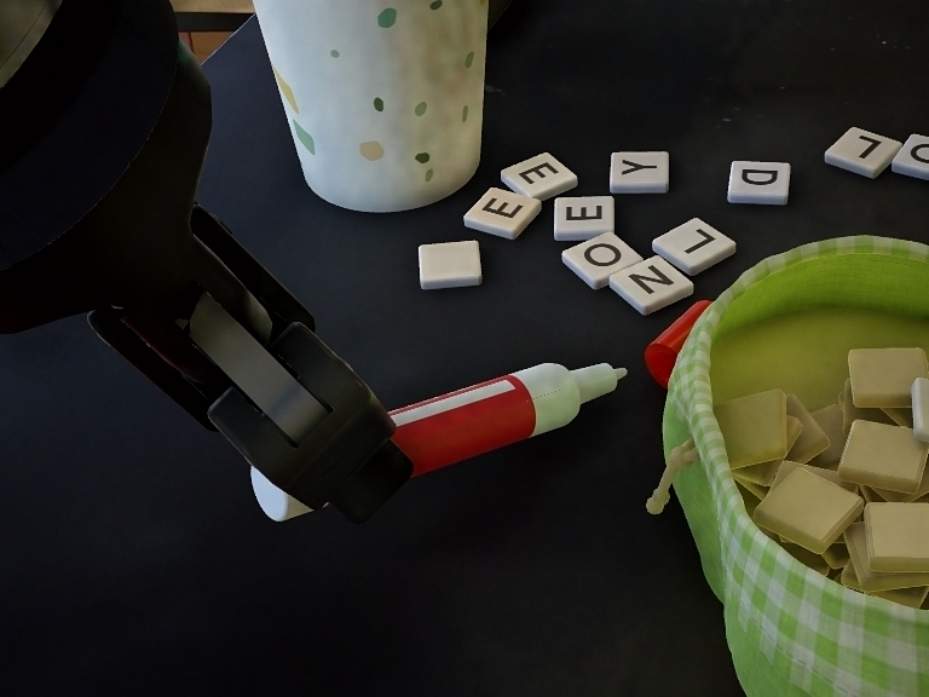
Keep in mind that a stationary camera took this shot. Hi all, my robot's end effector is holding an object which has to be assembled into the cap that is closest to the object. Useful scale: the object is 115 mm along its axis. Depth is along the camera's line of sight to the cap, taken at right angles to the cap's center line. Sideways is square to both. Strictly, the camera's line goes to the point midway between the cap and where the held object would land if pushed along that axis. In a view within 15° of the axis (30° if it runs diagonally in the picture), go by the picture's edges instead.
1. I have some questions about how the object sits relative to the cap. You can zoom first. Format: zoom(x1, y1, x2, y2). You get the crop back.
zoom(530, 300, 710, 480)
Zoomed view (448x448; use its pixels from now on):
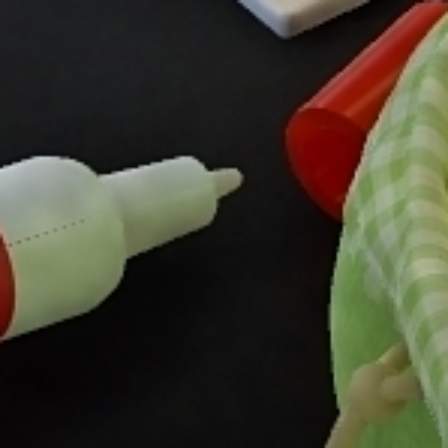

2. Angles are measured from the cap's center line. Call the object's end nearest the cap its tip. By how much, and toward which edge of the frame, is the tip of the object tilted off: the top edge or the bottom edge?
16° toward the bottom edge

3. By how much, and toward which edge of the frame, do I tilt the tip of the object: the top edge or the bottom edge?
16° toward the top edge

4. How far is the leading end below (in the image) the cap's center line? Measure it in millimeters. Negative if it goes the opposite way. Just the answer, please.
-6.5

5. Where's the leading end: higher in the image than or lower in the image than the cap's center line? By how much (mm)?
higher, 6.5 mm

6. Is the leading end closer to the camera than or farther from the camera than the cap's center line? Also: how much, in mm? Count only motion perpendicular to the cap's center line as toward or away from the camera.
farther, 6.6 mm

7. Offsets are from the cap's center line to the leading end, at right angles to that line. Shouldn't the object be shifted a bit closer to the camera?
Yes

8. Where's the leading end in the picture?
(237, 177)

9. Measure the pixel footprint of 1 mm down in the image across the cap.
9.0

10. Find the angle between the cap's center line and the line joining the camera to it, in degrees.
54 deg

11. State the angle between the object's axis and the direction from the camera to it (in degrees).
54 deg

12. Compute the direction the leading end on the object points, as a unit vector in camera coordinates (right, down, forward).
[0.82, -0.24, 0.52]

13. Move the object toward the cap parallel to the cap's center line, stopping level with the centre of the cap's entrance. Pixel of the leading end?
(277, 145)
